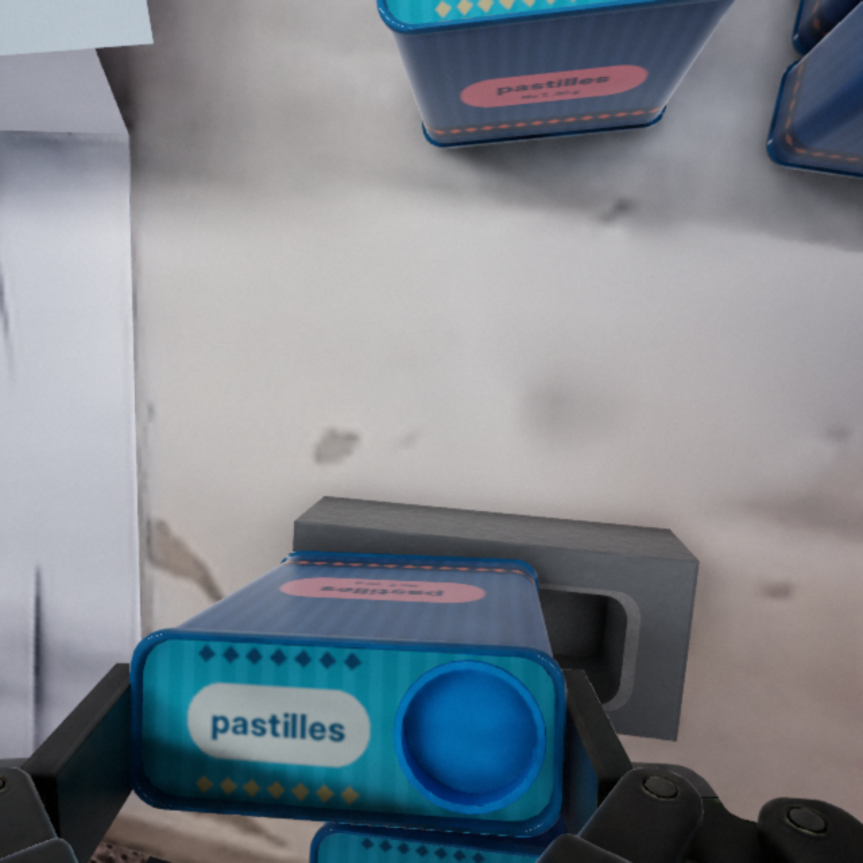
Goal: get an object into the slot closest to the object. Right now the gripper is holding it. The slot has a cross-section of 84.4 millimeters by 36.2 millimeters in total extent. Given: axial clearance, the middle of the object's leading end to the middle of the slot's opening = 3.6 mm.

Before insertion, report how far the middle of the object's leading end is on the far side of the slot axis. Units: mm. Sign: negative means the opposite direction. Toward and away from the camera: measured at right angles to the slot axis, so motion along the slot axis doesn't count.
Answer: -5
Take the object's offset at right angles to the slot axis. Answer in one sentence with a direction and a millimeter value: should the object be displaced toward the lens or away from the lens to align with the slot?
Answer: It should be displaced 5 mm away from the lens.
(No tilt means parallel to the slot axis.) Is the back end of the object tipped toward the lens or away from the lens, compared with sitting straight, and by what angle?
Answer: Toward the lens, 6.8°
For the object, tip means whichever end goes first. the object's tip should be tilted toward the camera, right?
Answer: yes
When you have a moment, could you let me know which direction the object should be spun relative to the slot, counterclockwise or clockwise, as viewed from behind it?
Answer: Clockwise
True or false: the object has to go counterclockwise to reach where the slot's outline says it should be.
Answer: False.
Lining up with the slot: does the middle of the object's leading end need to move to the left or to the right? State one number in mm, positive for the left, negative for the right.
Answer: -28
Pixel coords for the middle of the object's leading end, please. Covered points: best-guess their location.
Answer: [406, 607]
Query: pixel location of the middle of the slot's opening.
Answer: [489, 638]
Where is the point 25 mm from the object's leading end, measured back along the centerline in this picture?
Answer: [394, 629]
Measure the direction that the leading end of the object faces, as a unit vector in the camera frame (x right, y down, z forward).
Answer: [0.10, 0.00, 1.00]
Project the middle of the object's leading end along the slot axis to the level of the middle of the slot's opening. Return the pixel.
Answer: [407, 603]
